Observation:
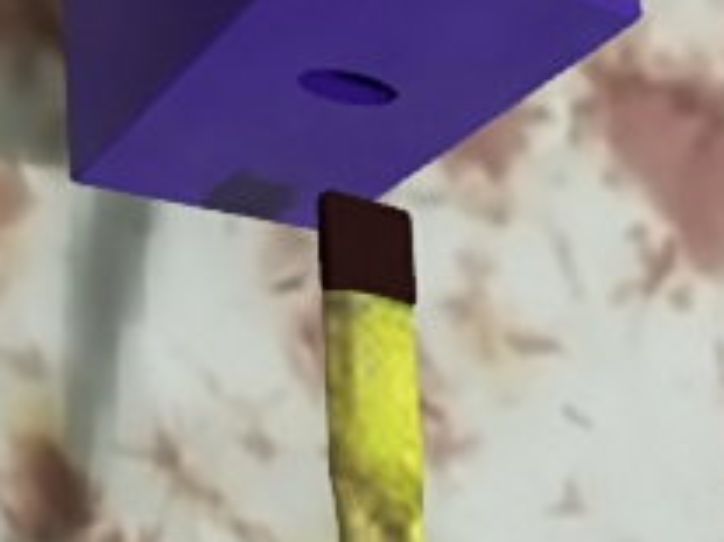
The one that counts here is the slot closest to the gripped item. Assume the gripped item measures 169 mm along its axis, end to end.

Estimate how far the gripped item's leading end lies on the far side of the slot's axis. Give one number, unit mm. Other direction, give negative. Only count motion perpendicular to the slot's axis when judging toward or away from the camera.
-1.6
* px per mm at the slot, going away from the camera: 5.4
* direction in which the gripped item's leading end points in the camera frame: [-0.04, -0.95, 0.31]
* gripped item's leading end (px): (363, 201)
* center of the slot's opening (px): (348, 88)

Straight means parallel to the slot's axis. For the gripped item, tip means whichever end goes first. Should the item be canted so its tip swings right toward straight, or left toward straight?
Left
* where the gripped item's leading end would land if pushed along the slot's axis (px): (348, 79)
